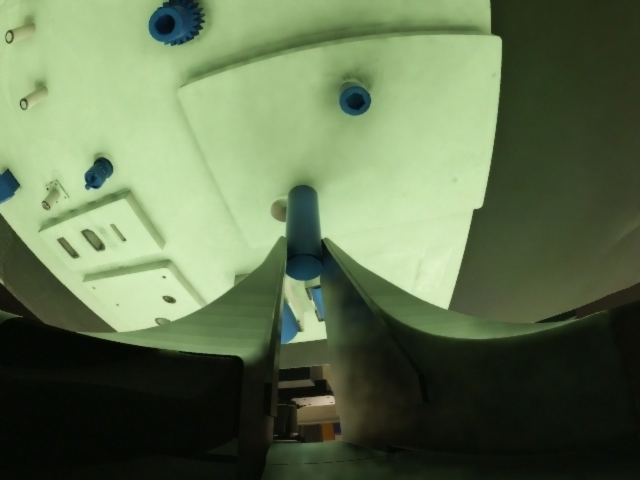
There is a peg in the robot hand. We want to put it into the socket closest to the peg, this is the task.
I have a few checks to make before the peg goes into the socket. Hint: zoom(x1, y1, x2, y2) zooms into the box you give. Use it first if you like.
zoom(200, 110, 390, 300)
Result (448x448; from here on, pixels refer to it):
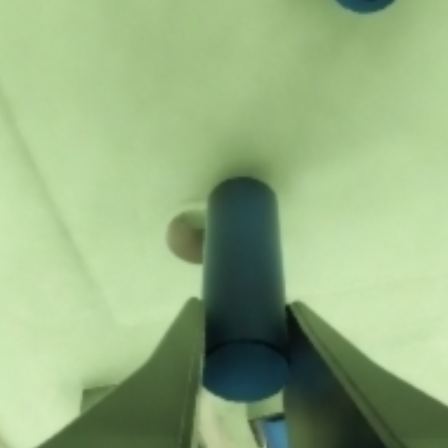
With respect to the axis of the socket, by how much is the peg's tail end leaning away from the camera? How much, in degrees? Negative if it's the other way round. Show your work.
If it were straight, the peg would be seen about 37° from end-on
It's seen about 34° from end-on
Its tail end leans 37 - 34 = 3° closer to the camera, so its leading end points farther from the camera
Answer: -3
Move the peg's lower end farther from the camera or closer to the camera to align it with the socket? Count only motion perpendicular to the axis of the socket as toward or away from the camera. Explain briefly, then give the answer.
Leading end at x=242, y=206, socket at x=201, y=238
Gap along the axis ≈ 2.7 mm
Pushed straight in, it lands at x=242, y=199
Its miss has a component of 39.7 px closer to the camera
Scale that way ≈ 3.43 px/mm
Offset = 39.7 / 3.43 = 11.6 mm
Answer: farther
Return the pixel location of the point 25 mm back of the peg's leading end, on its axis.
x=243, y=278
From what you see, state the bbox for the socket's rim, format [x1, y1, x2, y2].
[165, 209, 236, 264]
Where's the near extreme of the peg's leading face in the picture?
x=243, y=175
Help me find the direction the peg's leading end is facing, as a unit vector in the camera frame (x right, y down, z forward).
[-0.05, -0.67, 0.74]
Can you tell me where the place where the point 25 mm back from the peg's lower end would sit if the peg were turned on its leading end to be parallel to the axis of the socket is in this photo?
x=243, y=283
